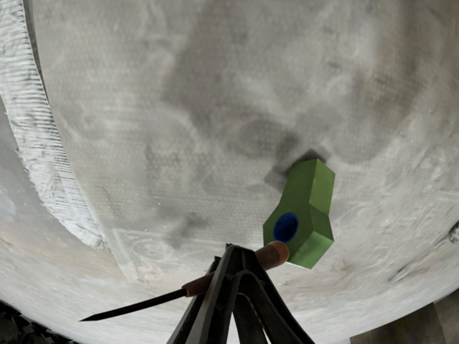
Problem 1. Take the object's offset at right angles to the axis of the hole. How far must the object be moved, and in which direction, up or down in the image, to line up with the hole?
13 mm up

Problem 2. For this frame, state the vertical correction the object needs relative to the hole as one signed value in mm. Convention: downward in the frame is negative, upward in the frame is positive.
+13 mm

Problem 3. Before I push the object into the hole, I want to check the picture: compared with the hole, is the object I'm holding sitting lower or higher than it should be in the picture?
lower

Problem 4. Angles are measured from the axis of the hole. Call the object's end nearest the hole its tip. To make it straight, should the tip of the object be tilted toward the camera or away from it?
The tip should be tilted 20.3° toward the camera.

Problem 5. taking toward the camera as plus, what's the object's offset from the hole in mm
+13 mm

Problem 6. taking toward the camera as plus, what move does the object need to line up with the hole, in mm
-13 mm

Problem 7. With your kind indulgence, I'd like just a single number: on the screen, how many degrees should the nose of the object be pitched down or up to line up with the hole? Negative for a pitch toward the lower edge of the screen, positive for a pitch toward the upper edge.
-25.2°

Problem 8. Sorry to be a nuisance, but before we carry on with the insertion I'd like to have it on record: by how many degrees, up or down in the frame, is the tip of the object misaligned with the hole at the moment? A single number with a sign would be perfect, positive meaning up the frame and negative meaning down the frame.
+25.2°

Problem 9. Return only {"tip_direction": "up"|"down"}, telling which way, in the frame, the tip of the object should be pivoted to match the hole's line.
{"tip_direction": "down"}
